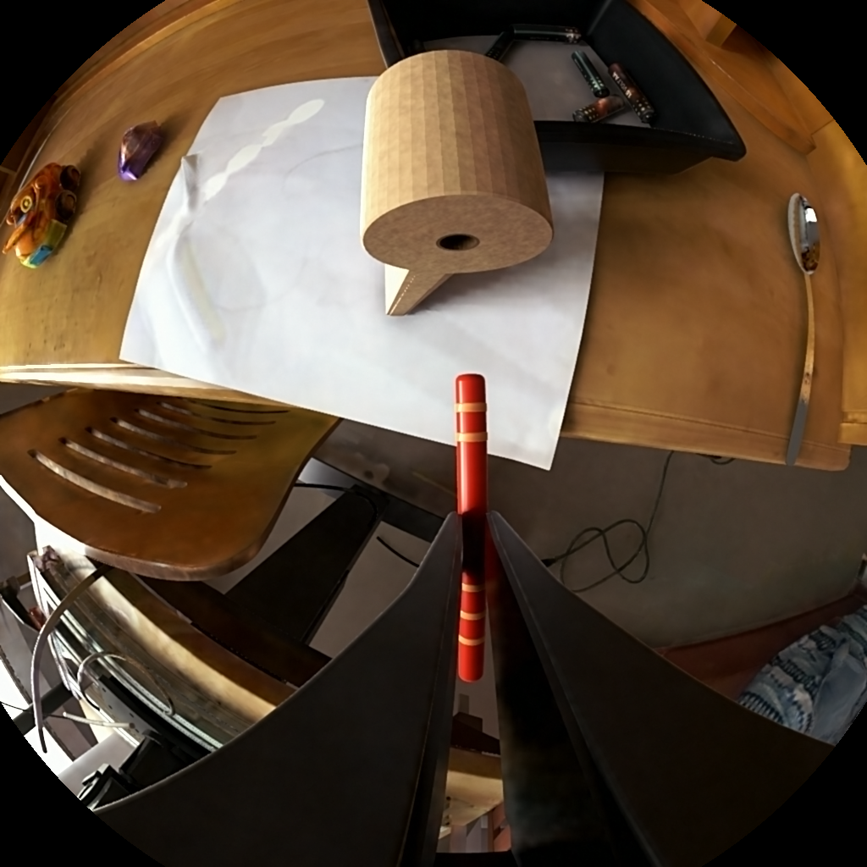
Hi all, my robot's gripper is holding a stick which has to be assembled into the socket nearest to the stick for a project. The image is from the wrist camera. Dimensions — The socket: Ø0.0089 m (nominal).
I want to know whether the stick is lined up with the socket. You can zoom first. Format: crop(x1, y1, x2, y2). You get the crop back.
crop(300, 170, 670, 540)
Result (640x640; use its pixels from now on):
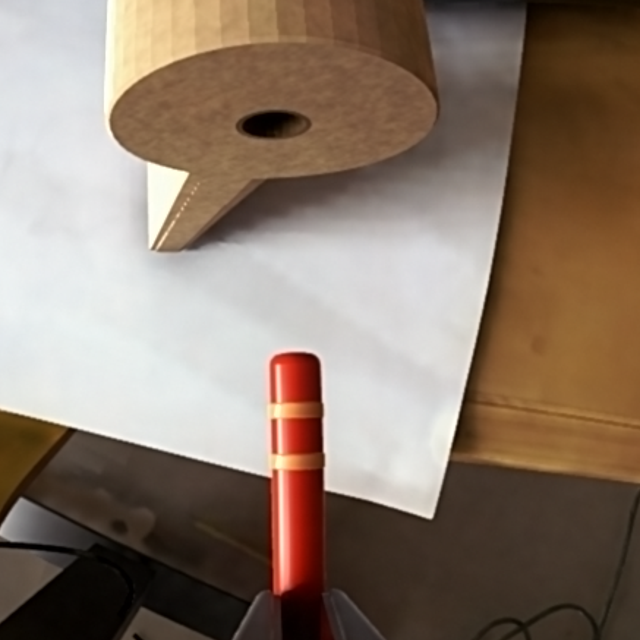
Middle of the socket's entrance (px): (273, 125)
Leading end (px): (294, 353)
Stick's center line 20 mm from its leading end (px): (298, 499)
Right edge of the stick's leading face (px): (320, 353)
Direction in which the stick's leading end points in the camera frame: [-0.03, -1.00, -0.04]
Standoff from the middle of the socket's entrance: 33 mm
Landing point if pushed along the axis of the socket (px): (283, 131)
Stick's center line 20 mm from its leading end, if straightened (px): (298, 497)
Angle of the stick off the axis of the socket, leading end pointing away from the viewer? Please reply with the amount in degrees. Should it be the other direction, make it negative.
4
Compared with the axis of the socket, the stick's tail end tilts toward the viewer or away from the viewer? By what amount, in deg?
4° toward
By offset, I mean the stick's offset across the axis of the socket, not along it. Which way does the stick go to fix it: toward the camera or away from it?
Toward the camera, 2 mm.
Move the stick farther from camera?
No
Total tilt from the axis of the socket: 4°
